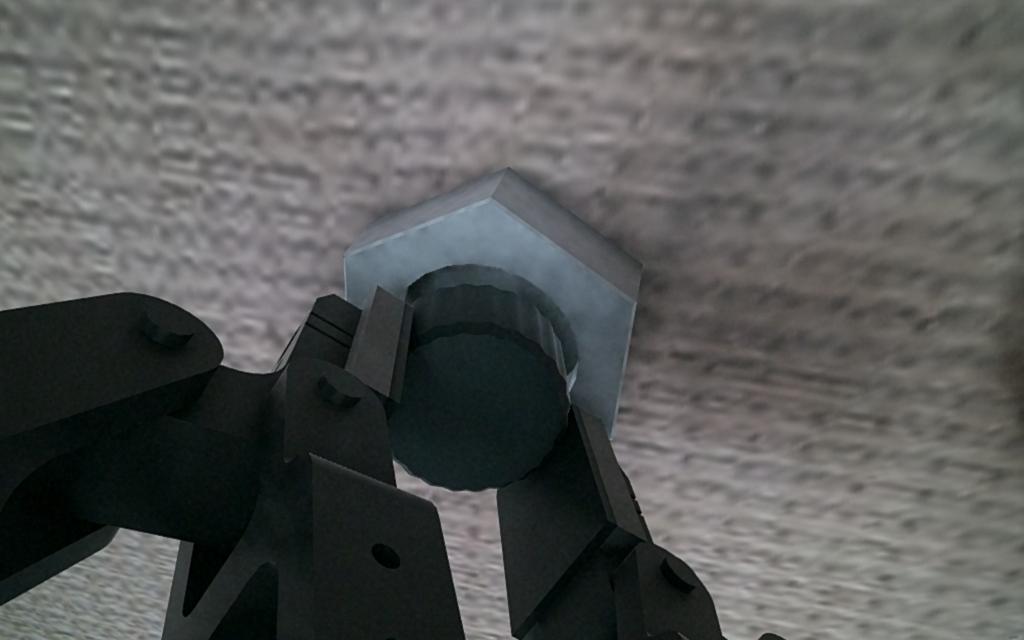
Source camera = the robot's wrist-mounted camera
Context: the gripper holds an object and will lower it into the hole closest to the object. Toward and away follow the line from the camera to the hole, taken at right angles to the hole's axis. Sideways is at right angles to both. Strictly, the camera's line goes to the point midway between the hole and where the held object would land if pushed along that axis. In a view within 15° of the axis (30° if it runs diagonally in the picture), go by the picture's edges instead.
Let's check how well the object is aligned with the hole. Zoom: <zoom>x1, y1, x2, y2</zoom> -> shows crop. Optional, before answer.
<zoom>310, 190, 660, 540</zoom>
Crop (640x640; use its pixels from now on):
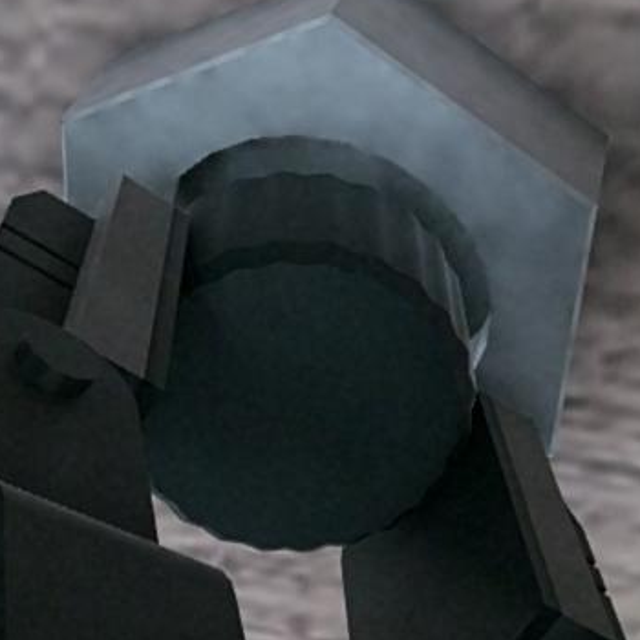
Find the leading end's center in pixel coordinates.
(295, 326)
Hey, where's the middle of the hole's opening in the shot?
(313, 295)
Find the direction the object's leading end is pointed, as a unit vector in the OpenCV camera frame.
[-0.04, -0.42, 0.91]
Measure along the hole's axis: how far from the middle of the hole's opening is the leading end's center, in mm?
6.3 mm
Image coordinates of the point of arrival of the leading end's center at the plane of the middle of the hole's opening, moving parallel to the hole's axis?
(312, 290)
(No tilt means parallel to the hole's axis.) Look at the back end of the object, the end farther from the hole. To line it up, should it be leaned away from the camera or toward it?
Away
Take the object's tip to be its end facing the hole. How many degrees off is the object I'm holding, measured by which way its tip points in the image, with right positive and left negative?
-10.8°
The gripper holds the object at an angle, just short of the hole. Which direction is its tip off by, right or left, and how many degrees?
Left, 10.8 degrees
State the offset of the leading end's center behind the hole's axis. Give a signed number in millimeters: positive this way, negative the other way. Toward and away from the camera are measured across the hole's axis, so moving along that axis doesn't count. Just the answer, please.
-0.4
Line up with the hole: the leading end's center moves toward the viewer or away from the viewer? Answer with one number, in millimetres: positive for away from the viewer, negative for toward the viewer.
0.4
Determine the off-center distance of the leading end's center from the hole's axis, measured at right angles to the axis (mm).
0.5
